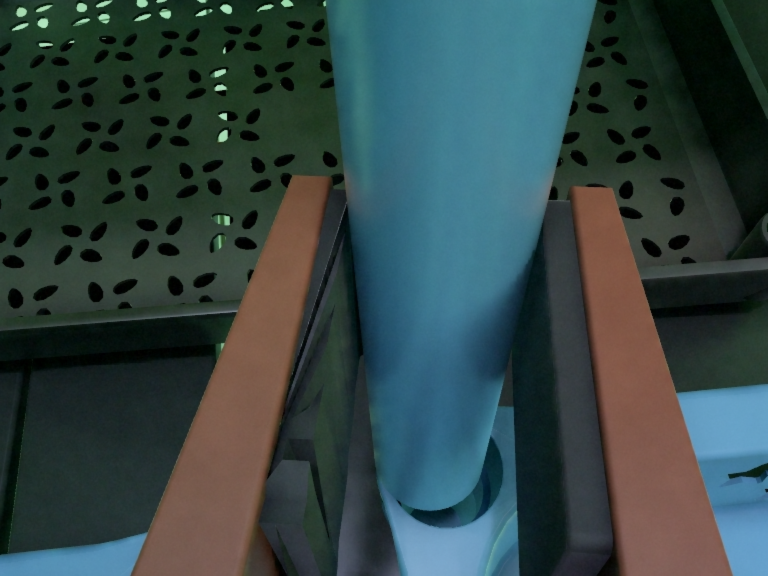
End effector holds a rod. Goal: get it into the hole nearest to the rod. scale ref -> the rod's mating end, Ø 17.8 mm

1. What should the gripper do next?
Swing the rod's top 12 deg down in the image, pivoting on its lower end. Shift the rod 3 mm right. Then guide it straight in.
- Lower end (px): (428, 461)
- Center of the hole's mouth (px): (444, 466)
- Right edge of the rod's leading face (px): (481, 461)
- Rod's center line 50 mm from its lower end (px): (441, 251)
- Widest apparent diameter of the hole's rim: 118 px
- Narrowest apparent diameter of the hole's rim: 112 px
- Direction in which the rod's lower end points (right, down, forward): [0.02, 0.65, 0.76]
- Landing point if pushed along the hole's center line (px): (427, 465)
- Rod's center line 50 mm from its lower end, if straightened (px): (437, 336)
